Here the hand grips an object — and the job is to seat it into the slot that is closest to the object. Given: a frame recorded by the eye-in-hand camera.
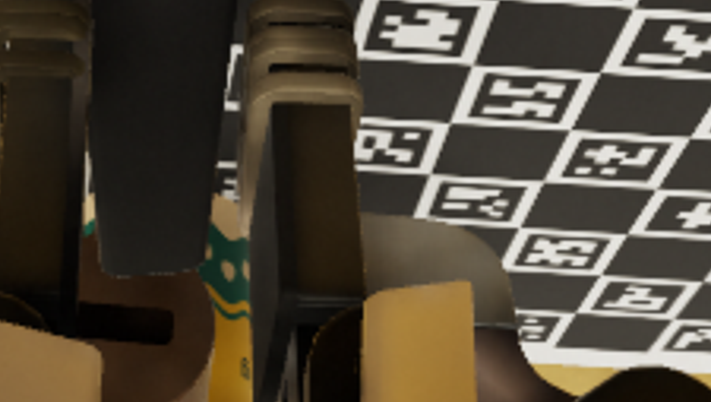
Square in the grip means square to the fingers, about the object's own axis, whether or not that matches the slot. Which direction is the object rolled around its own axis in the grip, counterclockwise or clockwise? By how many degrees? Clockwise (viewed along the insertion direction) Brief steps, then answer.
Across its leading end, its midline runs from (106,268) to (201,258)
Square in the fingers, that would run from (106,263) to (201,263)
So it's rolled about 7° counterclockwise
So: Counterclockwise, 7 deg

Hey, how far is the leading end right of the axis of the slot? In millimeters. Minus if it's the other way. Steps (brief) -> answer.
Leading end at (153,263), slot at (114,322)
Gap along the axis ≈ 17.4 mm
Pushed straight in, it lands at (151,318)
Its miss has a component of 37.6 px right
Scale that way ≈ 7.74 px/mm
Offset = 37.6 / 7.74 = 4.9 mm
So: 4.9

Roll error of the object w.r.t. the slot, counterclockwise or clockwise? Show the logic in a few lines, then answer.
Across its leading end, its midline runs from (106,268) to (201,258)
Matched to the slot, that would run from (106,259) to (201,267)
So it's rolled about 12° counterclockwise
So: Counterclockwise
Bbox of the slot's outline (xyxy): [52, 299, 175, 346]
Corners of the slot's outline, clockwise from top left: (57,299), (175,309), (171,346), (52,335)
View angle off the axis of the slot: 22 deg
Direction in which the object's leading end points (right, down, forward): [-0.05, 0.52, 0.86]
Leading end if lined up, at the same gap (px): (113,267)
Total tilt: 1 deg
